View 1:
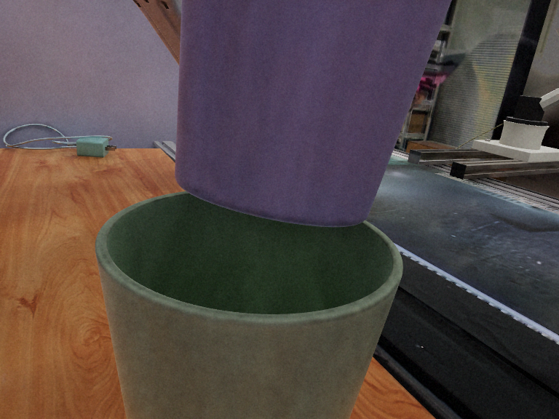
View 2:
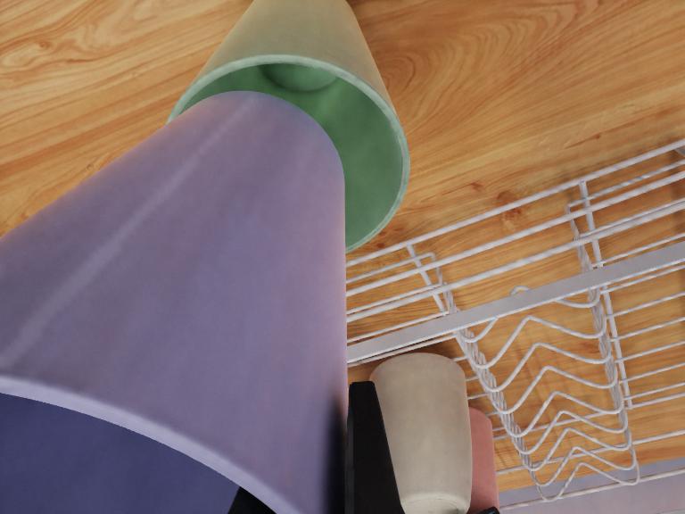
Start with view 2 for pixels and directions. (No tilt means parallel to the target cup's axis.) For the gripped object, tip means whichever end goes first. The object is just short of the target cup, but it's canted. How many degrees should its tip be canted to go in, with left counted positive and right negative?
+8°
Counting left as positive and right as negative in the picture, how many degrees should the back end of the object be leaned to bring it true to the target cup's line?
-8°
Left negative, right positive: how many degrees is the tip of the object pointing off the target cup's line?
8°
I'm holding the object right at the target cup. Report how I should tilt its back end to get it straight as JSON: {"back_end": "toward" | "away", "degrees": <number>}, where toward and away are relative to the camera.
{"back_end": "away", "degrees": 5}
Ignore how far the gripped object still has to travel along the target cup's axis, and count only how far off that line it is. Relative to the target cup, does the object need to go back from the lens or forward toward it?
Back from the lens, 2.9 mm.
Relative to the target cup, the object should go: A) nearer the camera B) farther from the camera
B
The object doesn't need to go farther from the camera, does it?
Yes, it does.
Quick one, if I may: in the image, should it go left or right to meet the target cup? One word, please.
right
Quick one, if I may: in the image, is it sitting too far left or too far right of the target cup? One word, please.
left
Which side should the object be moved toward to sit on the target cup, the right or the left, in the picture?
right
